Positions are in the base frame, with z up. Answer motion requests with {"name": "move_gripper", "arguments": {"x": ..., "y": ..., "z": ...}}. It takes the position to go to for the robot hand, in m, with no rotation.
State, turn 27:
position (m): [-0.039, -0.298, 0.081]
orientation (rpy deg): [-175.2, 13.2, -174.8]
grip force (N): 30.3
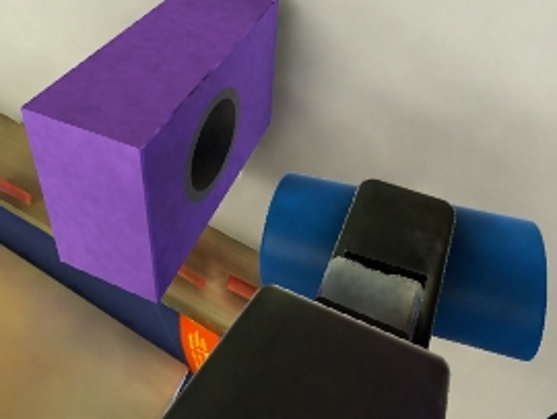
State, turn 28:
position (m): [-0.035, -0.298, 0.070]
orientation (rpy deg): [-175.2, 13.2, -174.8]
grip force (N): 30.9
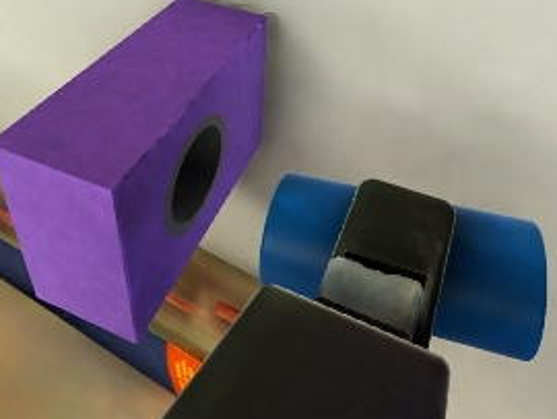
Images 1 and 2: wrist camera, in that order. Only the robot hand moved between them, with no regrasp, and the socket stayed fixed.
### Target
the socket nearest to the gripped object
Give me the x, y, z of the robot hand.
[-0.035, -0.298, 0.070]
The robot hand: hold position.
{"name": "move_gripper", "arguments": {"x": -0.035, "y": -0.298, "z": 0.070}}
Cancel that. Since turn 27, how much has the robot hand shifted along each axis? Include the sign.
[0.004, 0.000, -0.011]
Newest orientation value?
[-175.2, 13.2, -174.8]
